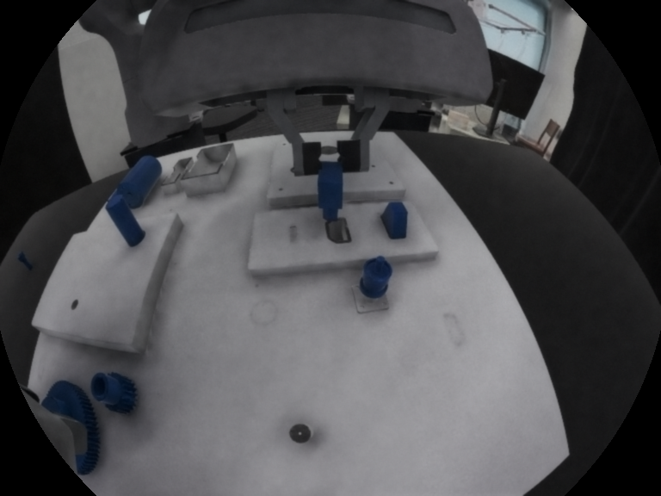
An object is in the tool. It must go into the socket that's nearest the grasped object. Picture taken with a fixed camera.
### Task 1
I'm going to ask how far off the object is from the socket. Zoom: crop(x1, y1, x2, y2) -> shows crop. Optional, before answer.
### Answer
crop(280, 140, 400, 260)
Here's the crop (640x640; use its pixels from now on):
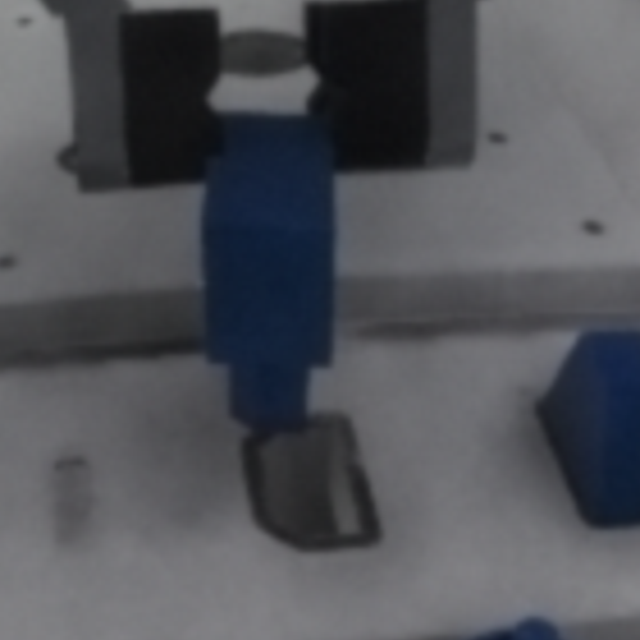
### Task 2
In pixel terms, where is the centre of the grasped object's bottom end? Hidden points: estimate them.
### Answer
[267, 377]
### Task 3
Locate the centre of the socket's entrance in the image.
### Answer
[306, 477]
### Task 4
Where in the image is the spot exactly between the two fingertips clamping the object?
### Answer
[271, 182]
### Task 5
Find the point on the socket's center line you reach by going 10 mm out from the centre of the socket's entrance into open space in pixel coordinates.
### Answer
[309, 413]
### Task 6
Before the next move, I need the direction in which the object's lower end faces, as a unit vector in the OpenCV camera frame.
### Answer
[-0.03, 0.64, 0.77]
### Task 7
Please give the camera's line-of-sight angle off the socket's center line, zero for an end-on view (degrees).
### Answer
46°
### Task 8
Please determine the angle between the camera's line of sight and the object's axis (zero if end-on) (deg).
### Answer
49°
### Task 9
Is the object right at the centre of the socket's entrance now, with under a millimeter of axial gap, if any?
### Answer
No
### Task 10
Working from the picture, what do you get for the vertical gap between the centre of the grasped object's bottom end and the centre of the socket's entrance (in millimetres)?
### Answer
15.0 mm
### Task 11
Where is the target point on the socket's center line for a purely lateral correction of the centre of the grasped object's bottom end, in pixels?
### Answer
[311, 379]
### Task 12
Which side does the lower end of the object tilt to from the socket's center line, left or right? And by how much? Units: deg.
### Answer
Left, 1°
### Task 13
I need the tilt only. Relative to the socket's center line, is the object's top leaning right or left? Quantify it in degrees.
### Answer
Right, 1°
